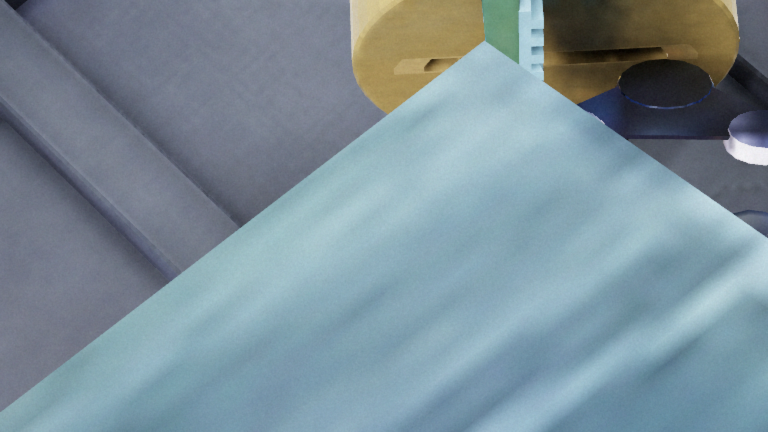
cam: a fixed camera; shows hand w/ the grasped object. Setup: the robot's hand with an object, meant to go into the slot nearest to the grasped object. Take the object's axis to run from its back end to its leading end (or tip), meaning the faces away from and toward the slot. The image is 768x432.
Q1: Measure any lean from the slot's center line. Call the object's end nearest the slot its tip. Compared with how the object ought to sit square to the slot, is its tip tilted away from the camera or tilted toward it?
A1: Away from the camera
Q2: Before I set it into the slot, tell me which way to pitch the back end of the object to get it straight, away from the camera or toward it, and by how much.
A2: Away from the camera by 30°
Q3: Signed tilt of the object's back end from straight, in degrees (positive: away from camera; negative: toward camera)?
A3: -30°
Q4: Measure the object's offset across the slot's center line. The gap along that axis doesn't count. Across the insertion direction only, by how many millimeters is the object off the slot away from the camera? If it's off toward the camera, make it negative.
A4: -0.8 mm
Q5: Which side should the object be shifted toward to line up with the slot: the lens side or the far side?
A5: the far side
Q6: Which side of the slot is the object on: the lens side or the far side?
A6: the lens side
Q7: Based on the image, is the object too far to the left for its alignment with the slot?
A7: No
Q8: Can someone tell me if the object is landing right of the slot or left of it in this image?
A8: It's landing right of it.
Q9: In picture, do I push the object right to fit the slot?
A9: No
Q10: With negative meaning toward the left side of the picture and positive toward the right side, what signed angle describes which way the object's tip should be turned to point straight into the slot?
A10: -3°
